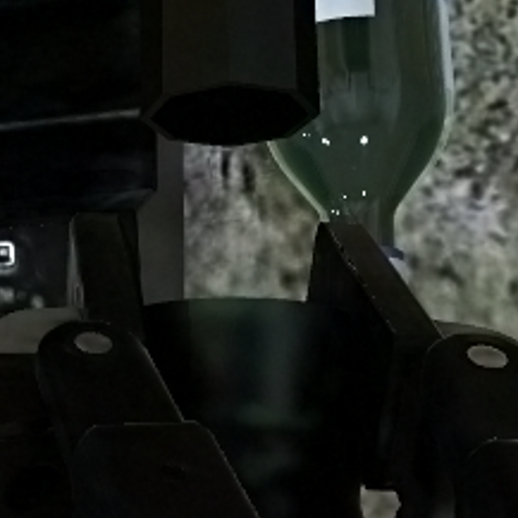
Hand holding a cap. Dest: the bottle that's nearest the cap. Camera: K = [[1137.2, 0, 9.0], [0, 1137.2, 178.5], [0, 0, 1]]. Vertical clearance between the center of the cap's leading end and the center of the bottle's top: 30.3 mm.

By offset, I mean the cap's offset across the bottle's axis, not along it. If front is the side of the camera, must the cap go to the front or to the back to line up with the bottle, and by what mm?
To the back, 1.7 mm.
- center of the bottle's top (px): [228, 116]
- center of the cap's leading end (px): [232, 321]
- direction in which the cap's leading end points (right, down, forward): [0.03, -0.95, 0.32]
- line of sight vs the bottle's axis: 68°
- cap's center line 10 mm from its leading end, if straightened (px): [234, 396]
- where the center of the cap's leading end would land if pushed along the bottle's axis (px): [228, 112]
